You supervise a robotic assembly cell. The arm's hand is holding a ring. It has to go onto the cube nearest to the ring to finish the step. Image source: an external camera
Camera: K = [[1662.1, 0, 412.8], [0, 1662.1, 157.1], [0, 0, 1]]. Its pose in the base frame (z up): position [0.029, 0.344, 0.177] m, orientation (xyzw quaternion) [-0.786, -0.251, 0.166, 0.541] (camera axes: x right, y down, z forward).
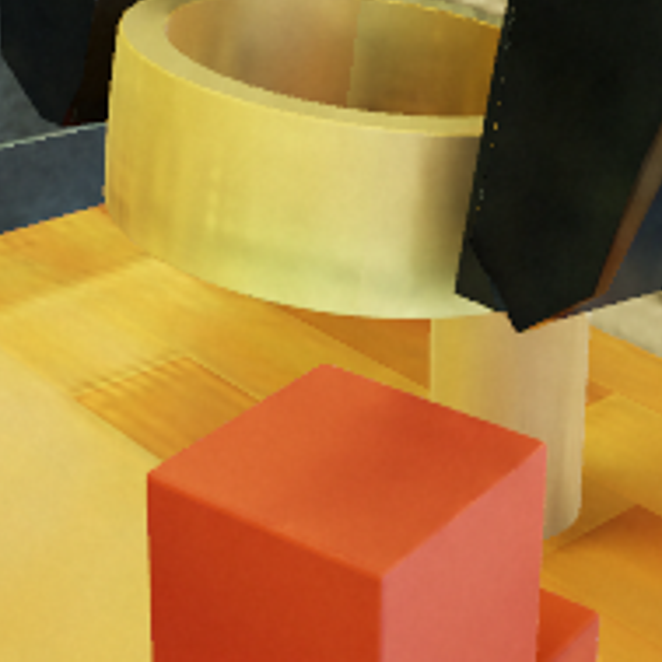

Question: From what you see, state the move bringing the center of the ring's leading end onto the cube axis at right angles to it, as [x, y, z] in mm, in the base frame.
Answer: [-8.5, 11.6, 0.0]

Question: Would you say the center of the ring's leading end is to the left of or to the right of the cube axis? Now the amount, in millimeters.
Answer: left, 0.3 mm

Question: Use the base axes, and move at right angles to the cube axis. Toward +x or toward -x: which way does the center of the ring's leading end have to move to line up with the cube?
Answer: -x

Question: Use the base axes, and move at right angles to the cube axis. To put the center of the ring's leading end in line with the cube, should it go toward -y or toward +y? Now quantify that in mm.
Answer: +y, 11.6 mm

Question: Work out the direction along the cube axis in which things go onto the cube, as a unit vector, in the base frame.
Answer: [0.00, 0.00, -1.00]

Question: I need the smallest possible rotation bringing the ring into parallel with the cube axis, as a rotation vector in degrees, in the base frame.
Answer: [6, -5, 0]

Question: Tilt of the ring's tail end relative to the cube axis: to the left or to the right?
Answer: right

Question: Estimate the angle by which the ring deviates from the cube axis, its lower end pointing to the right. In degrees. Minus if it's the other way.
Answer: -8

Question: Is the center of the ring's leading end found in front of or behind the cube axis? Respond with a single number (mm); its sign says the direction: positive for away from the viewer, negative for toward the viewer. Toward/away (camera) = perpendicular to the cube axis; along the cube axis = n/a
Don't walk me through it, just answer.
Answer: -14.4

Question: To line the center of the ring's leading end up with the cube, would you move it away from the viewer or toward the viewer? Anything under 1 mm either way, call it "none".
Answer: away
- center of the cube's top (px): (350, 453)
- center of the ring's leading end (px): (346, 213)
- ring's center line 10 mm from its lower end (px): (361, 102)
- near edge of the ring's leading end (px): (347, 316)
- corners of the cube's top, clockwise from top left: (139, 471), (324, 356), (551, 437), (382, 575)
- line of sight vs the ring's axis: 68°
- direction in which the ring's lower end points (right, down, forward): [-0.14, 0.93, 0.33]
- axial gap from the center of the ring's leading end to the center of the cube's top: 32.3 mm
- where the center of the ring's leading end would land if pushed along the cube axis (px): (347, 536)
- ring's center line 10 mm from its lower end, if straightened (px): (345, 102)
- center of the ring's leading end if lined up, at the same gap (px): (348, 153)
